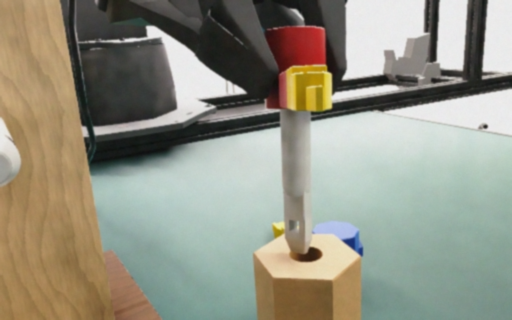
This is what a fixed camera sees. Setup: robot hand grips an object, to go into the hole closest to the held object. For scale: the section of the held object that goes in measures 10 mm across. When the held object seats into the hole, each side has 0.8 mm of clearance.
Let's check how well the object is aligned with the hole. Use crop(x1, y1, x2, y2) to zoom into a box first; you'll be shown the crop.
crop(200, 150, 350, 300)
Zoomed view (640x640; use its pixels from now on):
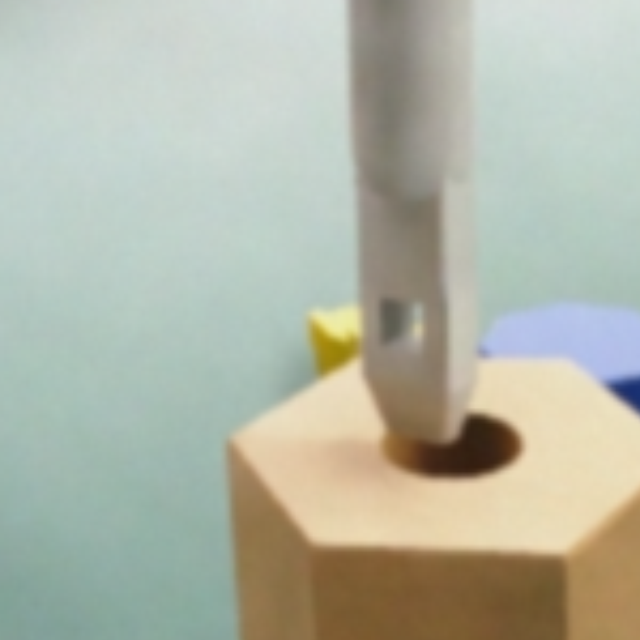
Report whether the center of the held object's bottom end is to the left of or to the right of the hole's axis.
Left
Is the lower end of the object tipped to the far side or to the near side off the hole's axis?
Near side
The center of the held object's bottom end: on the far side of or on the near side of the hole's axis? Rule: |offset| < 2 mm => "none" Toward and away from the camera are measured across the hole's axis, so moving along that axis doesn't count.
none
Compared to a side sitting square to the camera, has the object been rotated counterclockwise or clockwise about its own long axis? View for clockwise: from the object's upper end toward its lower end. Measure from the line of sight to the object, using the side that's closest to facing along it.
Clockwise
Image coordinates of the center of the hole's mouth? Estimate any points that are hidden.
(451, 443)
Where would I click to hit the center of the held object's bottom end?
(421, 436)
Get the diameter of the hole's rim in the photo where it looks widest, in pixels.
144 px
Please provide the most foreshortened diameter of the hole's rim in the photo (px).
69 px
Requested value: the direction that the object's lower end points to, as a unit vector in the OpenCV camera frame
[0.04, 0.99, 0.14]
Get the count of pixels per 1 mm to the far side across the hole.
6.0
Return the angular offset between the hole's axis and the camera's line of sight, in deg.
62°
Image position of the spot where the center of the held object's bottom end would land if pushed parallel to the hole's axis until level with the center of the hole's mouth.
(421, 451)
